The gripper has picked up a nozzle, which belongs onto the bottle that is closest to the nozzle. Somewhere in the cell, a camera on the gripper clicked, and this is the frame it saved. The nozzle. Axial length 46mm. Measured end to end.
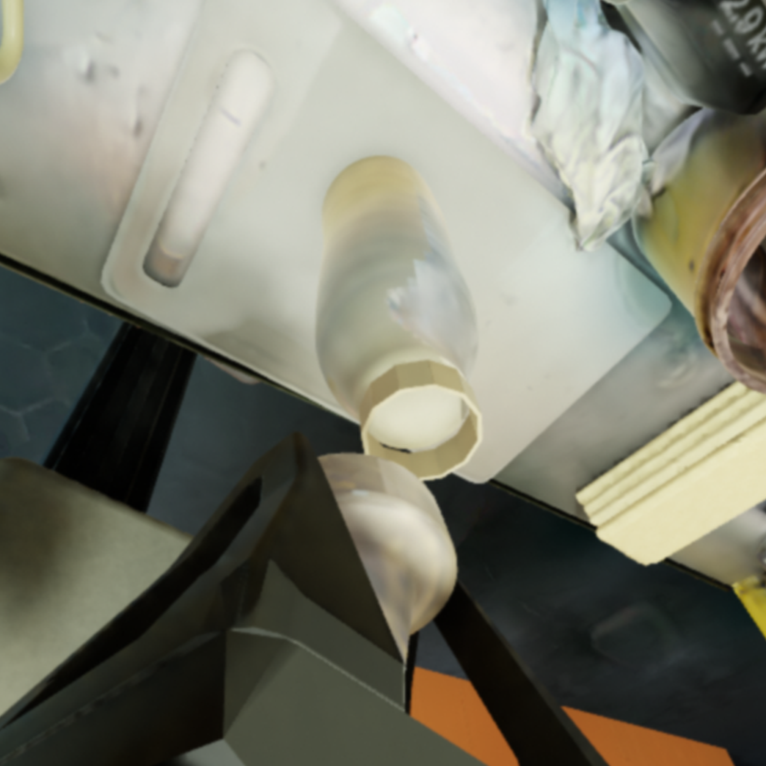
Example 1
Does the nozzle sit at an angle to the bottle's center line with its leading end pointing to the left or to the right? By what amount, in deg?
3 deg left
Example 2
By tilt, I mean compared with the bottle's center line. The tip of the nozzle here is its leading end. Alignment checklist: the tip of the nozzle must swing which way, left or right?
right
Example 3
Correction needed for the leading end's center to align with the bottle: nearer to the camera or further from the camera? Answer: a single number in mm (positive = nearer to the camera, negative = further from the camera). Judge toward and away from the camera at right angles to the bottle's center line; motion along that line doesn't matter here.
-17.3
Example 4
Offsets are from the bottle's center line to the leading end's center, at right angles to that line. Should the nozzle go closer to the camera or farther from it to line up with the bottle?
Farther
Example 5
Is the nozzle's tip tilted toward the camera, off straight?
No.
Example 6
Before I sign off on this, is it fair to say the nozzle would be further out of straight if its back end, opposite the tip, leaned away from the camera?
No
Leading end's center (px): (347,530)
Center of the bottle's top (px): (422,436)
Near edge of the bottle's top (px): (418,385)
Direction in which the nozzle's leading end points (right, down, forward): [-0.09, -0.52, 0.85]
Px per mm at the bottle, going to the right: 3.2
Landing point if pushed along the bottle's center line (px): (342,402)
